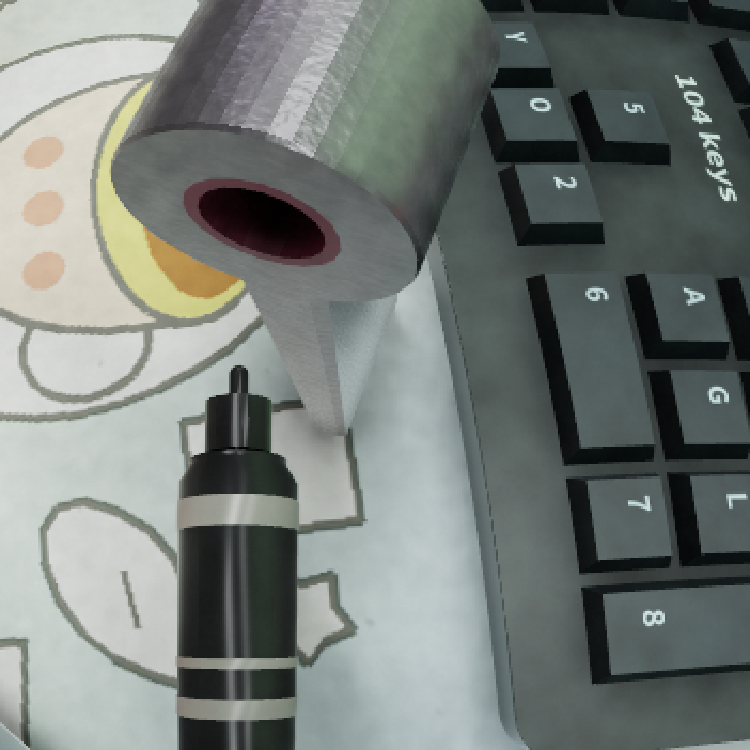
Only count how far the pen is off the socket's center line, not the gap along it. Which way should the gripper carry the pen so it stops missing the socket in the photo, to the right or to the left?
It should carry it to the left.
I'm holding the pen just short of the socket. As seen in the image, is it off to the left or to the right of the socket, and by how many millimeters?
To the right, 3.5 mm
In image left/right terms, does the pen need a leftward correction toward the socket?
Yes
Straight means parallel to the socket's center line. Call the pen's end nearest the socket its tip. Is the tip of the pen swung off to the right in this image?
No.
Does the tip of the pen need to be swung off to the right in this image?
Yes.
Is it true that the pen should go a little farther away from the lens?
No
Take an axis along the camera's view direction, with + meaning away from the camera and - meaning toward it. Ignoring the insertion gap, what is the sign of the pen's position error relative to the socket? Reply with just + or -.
+
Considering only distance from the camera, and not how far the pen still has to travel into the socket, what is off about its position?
It is too far from the camera
